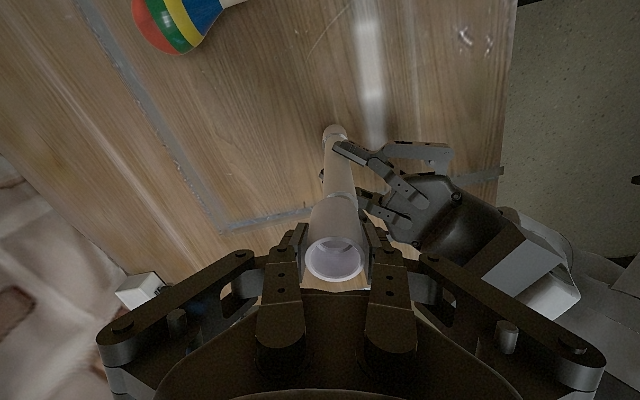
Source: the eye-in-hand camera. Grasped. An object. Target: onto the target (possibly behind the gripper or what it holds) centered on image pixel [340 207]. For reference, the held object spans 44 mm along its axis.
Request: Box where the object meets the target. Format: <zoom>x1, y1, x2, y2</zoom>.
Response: <zoom>270, 180, 380, 290</zoom>
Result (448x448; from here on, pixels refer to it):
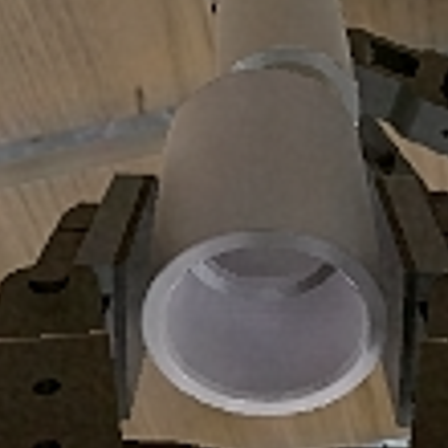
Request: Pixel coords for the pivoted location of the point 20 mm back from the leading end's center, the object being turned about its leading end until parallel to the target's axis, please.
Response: (264, 224)
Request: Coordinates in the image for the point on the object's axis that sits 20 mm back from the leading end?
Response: (263, 221)
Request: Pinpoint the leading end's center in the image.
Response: (262, 151)
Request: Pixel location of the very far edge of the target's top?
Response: (288, 172)
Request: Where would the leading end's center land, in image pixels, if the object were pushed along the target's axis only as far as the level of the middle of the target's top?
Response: (261, 119)
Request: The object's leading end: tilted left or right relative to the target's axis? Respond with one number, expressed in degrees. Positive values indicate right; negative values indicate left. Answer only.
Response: 1
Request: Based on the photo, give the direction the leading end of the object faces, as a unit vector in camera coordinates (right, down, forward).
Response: [0.05, -0.49, 0.87]
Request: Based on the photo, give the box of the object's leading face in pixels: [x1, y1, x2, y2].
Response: [166, 66, 359, 228]
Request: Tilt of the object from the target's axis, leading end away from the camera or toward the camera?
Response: Away
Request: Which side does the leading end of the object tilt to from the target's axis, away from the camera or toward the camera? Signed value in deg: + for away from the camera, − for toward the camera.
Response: 2
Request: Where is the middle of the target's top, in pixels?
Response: (285, 112)
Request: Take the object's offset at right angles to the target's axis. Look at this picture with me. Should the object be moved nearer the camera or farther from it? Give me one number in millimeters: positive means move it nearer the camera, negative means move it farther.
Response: +1 mm
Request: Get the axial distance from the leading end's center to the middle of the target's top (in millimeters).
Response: 10
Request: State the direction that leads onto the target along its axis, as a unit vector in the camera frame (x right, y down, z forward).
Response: [0.03, -0.51, 0.86]
